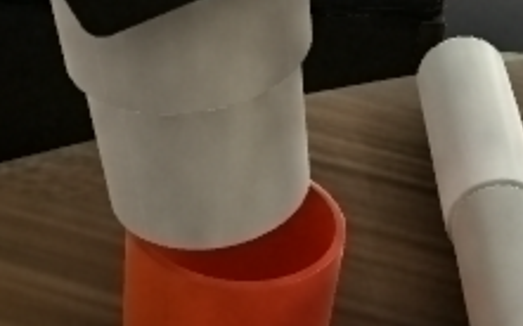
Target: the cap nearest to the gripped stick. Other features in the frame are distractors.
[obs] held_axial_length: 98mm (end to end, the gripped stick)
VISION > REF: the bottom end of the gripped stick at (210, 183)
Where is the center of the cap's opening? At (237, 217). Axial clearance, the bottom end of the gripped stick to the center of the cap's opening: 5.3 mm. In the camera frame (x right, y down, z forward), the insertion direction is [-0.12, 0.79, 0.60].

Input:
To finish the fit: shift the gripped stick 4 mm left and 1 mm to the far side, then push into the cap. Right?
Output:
Not yet. That move goes the wrong way. Tilt the gripped stick's rear end 11° right and 4° to the far side, pivoting on its lower end. Shift the gripped stick 4 mm right and 1 mm to the far side. Then slide it straight in.
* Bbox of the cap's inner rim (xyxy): [139, 161, 335, 280]
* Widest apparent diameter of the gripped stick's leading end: 200 px
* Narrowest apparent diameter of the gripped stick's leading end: 122 px
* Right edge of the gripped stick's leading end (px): (309, 178)
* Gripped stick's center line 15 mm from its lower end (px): (194, 76)
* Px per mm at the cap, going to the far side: 4.9
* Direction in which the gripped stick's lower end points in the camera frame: [0.06, 0.76, 0.65]
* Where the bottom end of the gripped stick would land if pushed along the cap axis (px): (207, 218)
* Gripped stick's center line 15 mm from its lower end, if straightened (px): (220, 72)
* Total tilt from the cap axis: 11°
